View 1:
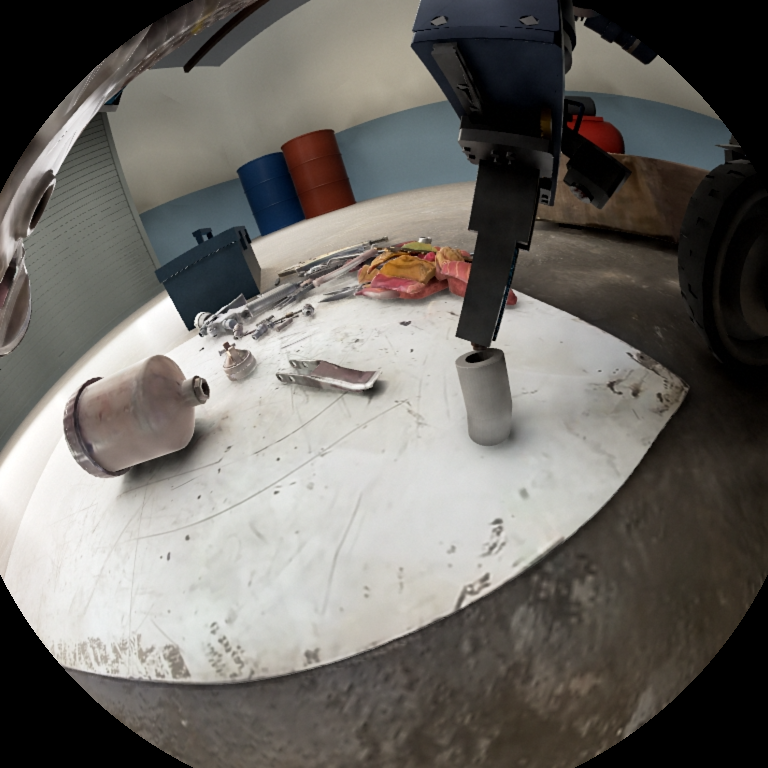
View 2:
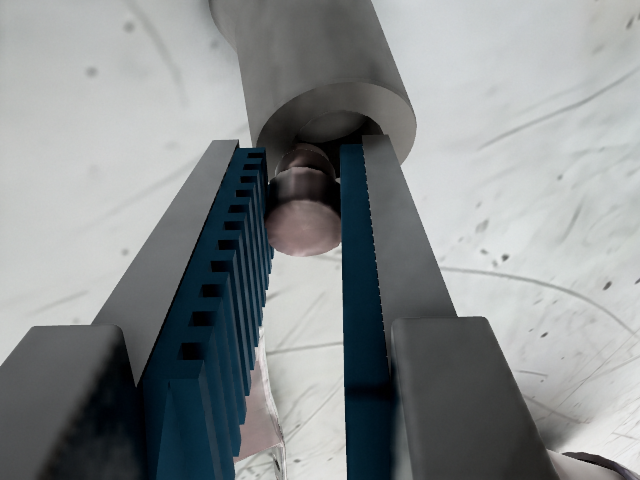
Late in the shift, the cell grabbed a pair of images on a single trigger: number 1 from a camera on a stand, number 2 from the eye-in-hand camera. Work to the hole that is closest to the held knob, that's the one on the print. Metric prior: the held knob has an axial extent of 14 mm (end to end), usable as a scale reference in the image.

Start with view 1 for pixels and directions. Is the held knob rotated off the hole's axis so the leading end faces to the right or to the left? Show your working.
Leading end at [480, 349]
10 mm back along its center line: [479, 329]
If it were straight, that would be at [475, 330]
The difference has a component of 3.7 px to the right
At about 2.01 px/mm, that's 3.7 / 2.01 = 1.8 mm
Its back end leans asin(1.8 / 10) = 10° that way, so its leading end points to the left
So: left
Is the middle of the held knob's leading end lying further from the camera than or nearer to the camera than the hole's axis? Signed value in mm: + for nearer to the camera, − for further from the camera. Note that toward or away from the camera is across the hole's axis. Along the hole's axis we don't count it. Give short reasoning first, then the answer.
View 1: leading end at [480, 349], hole at [479, 356]
View 2: leading end at [304, 162], hole at [336, 146]
Let g be the gap along the axis, d the offset away from view 1's camera, and s the offset to the right in view 1
s ≈ 1.2 mm
In view 1 it looks 3.5 mm out along the axis: 0.95 g + 0.33 d = 3.5
In view 2 it looks -5.0 mm across the axis (right is positive): -1.0 d - 0.07 s = -5.0
Solving: g = 2.0 mm, d = 4.9 mm
So: -4.9
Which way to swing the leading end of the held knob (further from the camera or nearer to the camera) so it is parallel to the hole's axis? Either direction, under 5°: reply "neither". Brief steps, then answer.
If it were straight, the held knob would be seen about 72° from end-on
It's seen about 81° from end-on
Its back end leans 81 - 72 = 9° further from the camera, so its leading end points nearer to the camera
So: further
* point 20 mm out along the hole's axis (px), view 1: [469, 317]
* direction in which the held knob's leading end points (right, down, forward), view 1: [0.10, 0.96, 0.25]
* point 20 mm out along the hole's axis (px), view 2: [366, 256]
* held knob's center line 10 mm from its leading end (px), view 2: [302, 209]
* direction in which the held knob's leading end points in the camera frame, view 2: [0.01, -0.72, 0.69]
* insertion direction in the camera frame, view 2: [-0.18, -0.80, 0.57]
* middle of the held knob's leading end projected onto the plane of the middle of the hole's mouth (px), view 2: [302, 152]
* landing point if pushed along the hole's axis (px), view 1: [480, 353]
